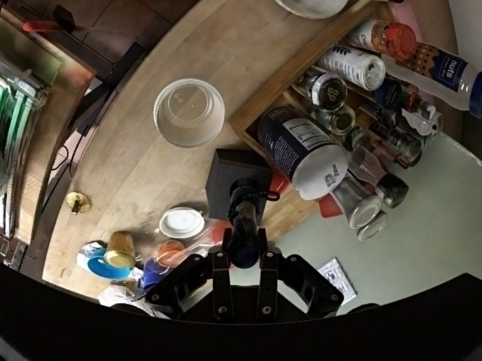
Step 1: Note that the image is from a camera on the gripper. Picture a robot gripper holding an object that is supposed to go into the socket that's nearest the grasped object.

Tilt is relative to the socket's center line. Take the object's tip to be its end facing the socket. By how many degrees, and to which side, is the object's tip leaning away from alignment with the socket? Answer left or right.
3.6 degrees, right
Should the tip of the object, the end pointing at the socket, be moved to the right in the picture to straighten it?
No
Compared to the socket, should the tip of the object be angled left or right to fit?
Left.
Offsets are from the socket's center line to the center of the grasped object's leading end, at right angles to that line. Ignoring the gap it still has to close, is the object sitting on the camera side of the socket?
No
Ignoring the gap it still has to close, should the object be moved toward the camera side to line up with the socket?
Yes
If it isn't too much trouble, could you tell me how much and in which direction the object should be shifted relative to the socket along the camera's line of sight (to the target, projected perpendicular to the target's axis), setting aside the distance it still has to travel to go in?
3 mm toward the camera
